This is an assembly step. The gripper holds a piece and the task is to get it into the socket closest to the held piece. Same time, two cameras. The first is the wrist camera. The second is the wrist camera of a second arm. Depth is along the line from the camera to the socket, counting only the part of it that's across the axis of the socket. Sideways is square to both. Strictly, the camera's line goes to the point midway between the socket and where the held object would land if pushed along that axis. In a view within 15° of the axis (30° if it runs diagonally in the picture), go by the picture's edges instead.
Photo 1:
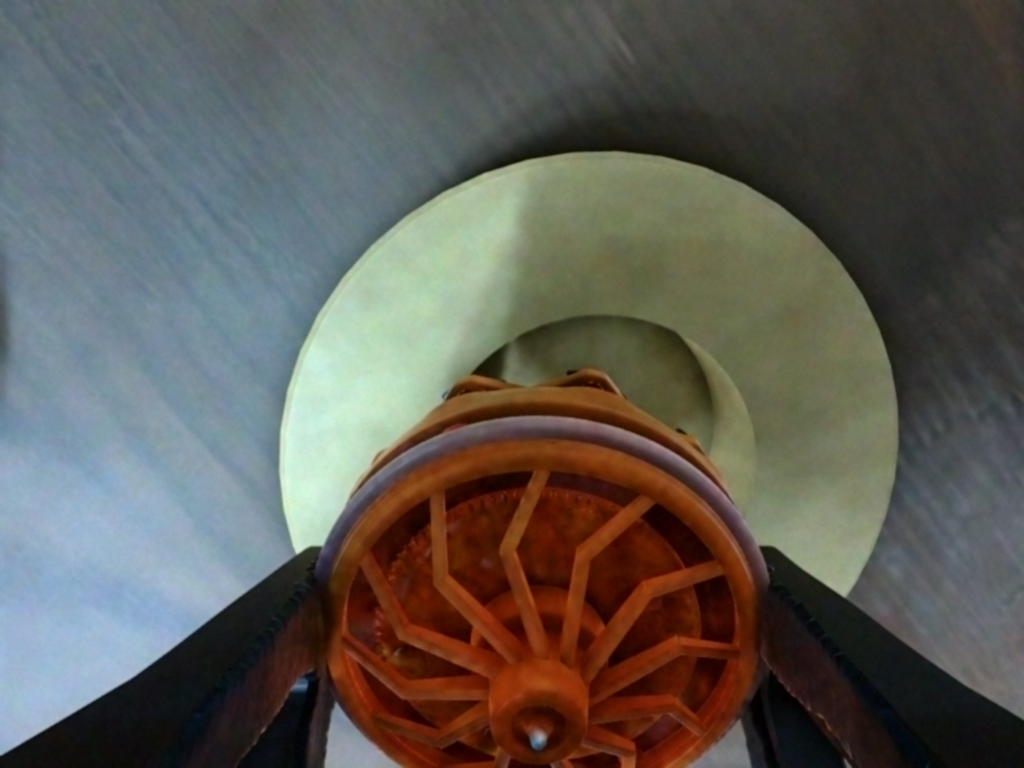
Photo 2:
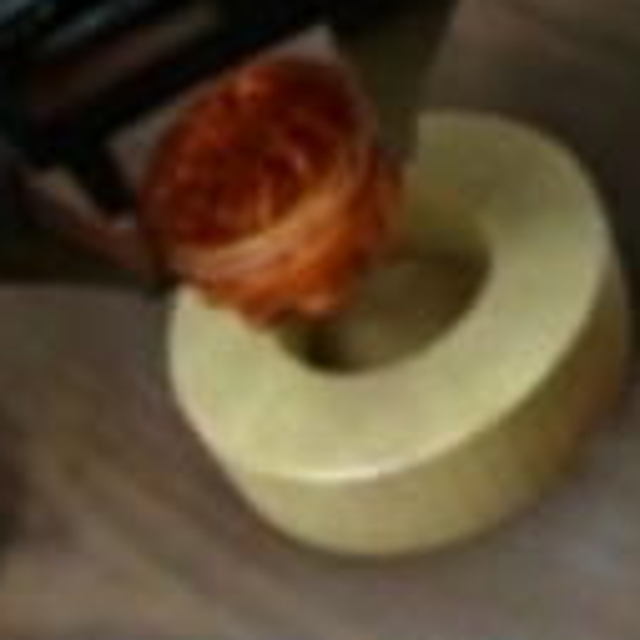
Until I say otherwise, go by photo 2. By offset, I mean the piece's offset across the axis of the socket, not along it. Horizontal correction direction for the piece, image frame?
right

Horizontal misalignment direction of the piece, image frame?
left

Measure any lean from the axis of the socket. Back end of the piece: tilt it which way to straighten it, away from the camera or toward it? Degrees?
Away from the camera, 5°

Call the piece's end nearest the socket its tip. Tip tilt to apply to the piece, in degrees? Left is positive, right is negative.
+6°

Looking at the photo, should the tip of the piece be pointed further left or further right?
It should be pointed further left.
